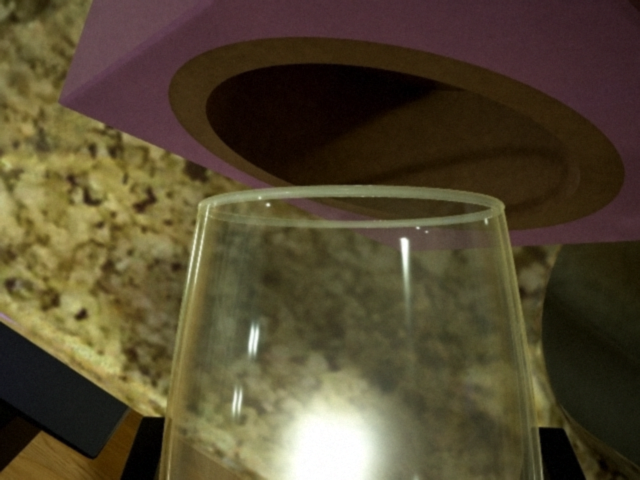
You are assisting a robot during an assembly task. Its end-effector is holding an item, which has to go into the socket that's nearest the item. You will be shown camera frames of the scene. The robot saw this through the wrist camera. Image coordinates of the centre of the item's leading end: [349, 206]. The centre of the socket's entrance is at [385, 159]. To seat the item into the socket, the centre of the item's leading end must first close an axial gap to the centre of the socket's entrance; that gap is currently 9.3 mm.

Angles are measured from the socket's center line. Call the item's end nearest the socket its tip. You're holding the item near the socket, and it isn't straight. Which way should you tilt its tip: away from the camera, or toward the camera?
away
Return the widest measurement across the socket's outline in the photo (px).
380
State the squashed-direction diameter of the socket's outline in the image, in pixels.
139
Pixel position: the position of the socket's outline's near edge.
[409, 74]
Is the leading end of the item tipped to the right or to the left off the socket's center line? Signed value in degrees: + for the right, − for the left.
-13
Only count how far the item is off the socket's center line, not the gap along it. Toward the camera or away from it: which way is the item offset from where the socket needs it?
Away
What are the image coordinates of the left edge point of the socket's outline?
[207, 120]
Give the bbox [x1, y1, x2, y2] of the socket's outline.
[205, 63, 580, 220]
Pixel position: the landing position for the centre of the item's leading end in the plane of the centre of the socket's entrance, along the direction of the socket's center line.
[358, 169]
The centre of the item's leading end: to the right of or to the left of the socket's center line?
left
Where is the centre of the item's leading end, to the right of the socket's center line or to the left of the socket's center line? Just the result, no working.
left
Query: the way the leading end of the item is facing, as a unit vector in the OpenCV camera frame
[0.00, -1.00, 0.07]
